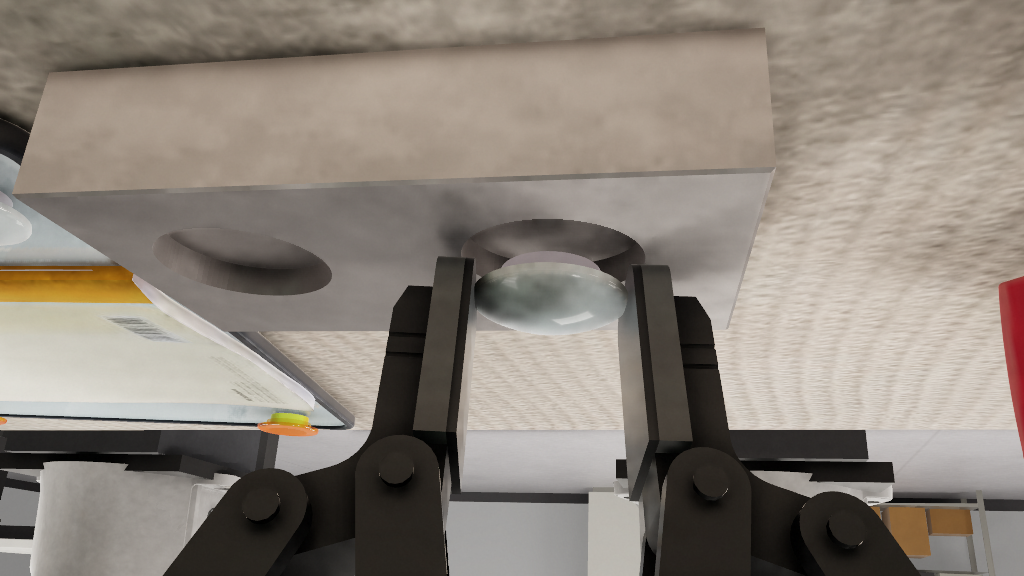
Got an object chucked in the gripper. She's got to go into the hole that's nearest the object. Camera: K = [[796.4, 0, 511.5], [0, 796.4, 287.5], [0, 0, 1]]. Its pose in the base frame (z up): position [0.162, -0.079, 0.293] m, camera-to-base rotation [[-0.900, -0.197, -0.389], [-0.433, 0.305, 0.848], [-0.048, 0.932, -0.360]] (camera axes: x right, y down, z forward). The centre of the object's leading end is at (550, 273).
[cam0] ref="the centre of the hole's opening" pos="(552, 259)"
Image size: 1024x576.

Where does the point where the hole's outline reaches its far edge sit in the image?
(551, 292)
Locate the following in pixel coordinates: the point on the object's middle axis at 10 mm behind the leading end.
(549, 322)
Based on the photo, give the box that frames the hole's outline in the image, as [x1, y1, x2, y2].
[460, 219, 645, 292]
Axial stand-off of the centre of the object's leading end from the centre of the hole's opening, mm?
3 mm
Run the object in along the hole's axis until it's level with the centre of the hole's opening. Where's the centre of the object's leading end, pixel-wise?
(551, 261)
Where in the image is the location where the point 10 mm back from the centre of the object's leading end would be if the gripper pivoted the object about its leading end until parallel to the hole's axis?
(549, 323)
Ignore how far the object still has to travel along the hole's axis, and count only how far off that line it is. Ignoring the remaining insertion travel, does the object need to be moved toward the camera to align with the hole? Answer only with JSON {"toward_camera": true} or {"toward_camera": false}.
{"toward_camera": true}
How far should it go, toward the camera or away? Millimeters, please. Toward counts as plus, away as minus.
+1 mm
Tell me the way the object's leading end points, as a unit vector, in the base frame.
[-0.02, 0.05, -1.00]
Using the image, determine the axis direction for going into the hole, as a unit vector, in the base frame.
[0.00, 0.00, -1.00]
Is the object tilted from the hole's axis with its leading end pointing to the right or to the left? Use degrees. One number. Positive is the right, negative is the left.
0
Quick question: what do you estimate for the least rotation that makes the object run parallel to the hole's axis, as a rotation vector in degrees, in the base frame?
[-3, -1, 0]
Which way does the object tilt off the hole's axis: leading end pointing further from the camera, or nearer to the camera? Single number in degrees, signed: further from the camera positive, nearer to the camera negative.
3
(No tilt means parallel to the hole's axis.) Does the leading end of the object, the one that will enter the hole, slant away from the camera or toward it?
away
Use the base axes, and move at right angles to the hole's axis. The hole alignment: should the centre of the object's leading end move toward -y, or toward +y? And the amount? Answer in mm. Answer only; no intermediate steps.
-y, 1 mm
